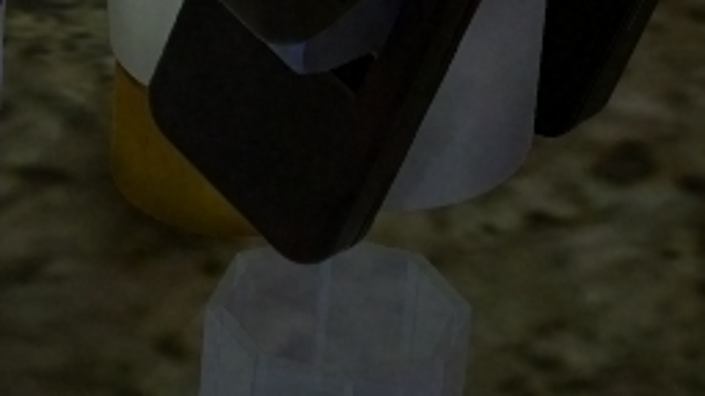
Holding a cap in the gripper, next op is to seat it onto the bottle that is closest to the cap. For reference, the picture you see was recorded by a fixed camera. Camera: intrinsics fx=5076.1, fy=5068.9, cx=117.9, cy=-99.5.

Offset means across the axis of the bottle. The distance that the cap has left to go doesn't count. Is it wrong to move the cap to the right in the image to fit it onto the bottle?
Yes

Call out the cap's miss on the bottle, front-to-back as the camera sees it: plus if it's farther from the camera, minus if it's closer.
+6 mm

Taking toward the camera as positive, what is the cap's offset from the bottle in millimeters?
-6 mm

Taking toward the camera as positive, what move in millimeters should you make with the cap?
6 mm
